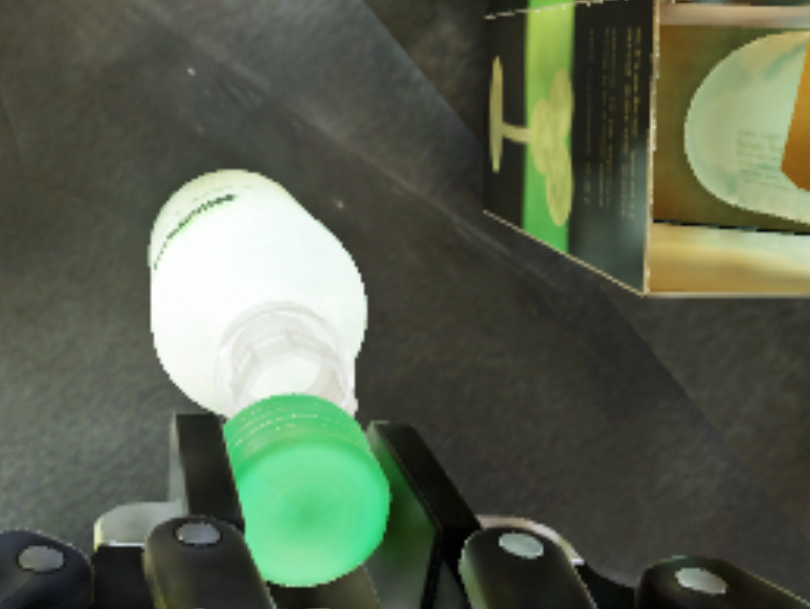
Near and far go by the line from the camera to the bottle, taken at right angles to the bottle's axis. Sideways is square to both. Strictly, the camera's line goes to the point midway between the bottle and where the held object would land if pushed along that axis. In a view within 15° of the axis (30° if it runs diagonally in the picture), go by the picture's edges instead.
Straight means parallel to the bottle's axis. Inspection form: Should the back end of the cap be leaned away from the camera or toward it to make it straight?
The back end should be leaned 5° toward the camera.

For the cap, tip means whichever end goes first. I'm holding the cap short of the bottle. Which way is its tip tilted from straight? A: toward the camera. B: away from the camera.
A

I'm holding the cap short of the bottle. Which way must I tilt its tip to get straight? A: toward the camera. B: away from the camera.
B

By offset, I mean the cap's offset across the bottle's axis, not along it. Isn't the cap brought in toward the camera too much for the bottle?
No

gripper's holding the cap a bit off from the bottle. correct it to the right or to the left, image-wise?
to the right

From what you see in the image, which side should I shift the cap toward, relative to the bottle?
The right
